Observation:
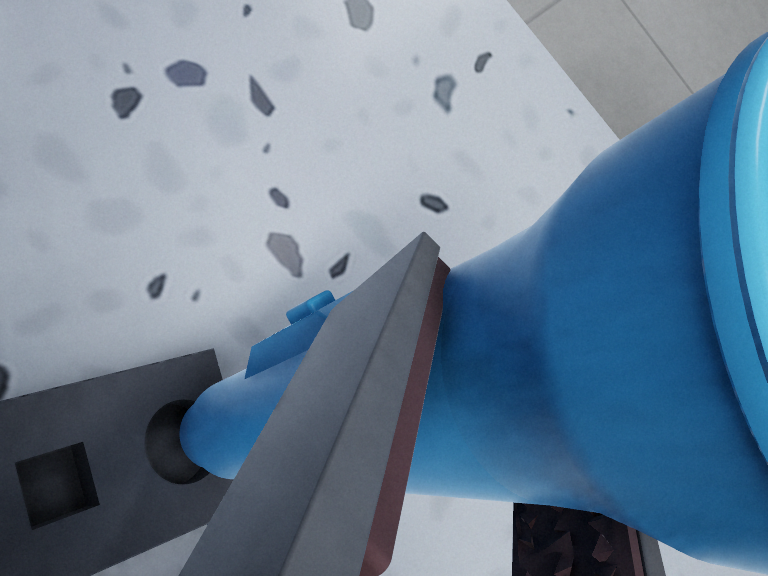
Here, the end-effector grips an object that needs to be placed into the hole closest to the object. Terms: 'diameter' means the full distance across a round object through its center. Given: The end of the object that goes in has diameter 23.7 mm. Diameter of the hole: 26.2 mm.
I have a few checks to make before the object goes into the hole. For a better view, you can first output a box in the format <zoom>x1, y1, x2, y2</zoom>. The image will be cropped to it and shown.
<zoom>120, 290, 390, 560</zoom>
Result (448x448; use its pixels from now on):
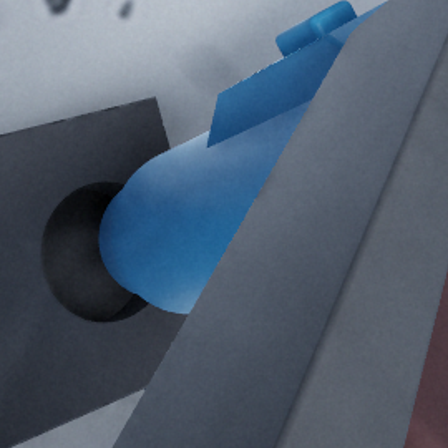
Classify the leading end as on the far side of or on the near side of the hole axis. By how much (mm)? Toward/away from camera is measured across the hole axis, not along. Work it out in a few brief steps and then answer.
Leading end at (156, 236), hole at (107, 250)
Gap along the axis ≈ 2.8 mm
Pushed straight in, it lands at (149, 238)
Its miss has a component of 43.3 px to the far side
Scale that way ≈ 4.82 px/mm
Offset = 43.3 / 4.82 = 9.0 mm
So: far side, 9.0 mm
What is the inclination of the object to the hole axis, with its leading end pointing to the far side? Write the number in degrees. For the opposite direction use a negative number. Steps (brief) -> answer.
If it were straight, the object would be seen about 29° from end-on
It's seen about 17° from end-on
Its tail end leans 29 - 17 = 12° to the near side, so its leading end points to the far side
So: 12
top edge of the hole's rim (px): (95, 182)
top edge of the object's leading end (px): (145, 178)
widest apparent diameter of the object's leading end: 121 px
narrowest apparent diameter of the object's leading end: 115 px
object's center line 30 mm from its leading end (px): (207, 226)
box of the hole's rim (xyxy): [40, 181, 169, 322]
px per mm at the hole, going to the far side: 5.0
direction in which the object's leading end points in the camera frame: [-0.49, 0.23, 0.84]
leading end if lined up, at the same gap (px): (114, 249)
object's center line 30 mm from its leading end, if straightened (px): (240, 217)
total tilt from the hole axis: 12°
